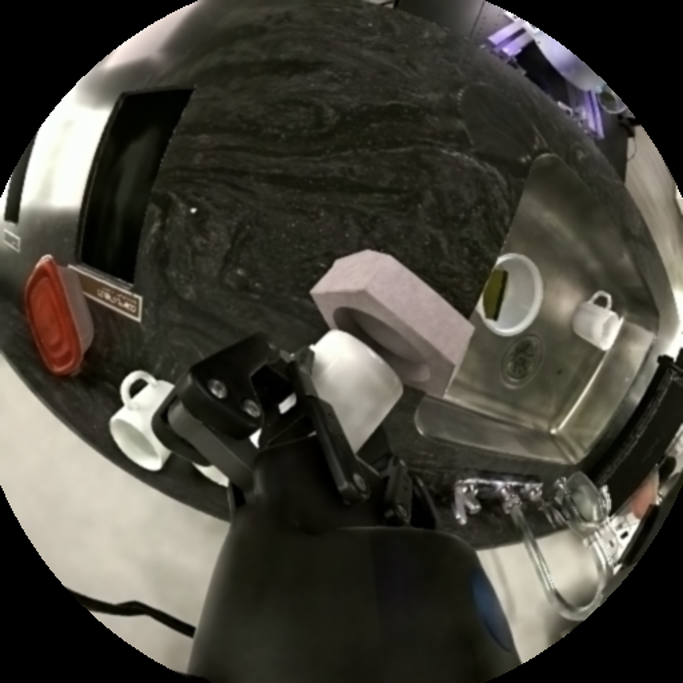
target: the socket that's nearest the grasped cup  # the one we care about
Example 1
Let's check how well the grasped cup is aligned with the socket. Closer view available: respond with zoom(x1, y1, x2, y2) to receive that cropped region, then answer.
zoom(290, 240, 460, 410)
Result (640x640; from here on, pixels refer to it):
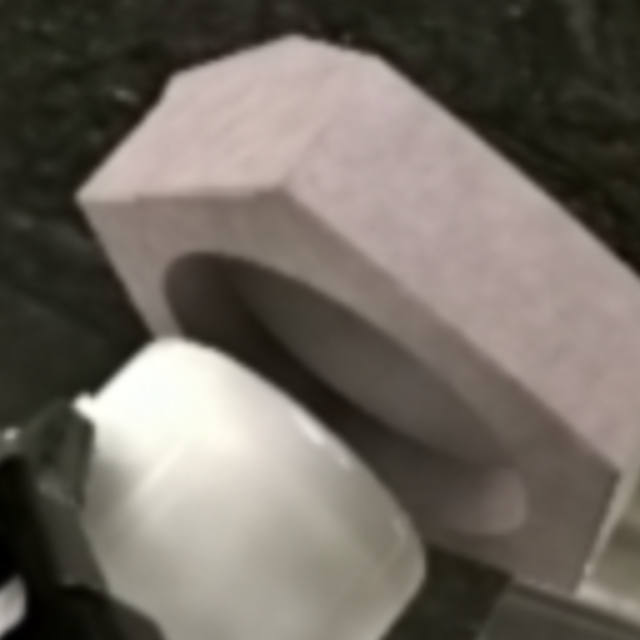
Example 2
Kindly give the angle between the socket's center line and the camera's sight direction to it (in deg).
71°
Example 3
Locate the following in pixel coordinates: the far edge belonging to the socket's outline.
(302, 451)
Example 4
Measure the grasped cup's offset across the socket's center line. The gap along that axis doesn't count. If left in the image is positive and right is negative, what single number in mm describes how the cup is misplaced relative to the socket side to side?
+1.2 mm
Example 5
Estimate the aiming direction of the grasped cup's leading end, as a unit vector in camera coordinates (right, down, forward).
[0.66, -0.71, 0.26]
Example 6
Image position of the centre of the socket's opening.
(336, 405)
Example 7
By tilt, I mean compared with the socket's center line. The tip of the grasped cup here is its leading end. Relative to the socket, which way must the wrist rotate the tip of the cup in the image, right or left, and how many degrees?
Left, 5 degrees
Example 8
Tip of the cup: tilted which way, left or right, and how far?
5° to the right
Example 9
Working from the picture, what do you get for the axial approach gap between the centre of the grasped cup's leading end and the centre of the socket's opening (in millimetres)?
5.6 mm
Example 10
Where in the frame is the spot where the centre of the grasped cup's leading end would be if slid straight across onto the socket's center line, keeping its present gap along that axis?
(316, 432)
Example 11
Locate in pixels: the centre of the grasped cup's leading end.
(286, 462)
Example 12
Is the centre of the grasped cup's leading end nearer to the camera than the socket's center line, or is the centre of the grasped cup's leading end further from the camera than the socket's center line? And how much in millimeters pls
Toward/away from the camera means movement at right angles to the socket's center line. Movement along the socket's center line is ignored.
Can't tell exactly from this view: probably between 21.0 mm further and 32.0 mm further. A closer look or another angle would help.
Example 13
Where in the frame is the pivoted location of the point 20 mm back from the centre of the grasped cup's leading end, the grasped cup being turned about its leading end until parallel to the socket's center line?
(222, 549)
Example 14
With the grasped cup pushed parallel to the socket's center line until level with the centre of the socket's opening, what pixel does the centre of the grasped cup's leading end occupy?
(303, 438)
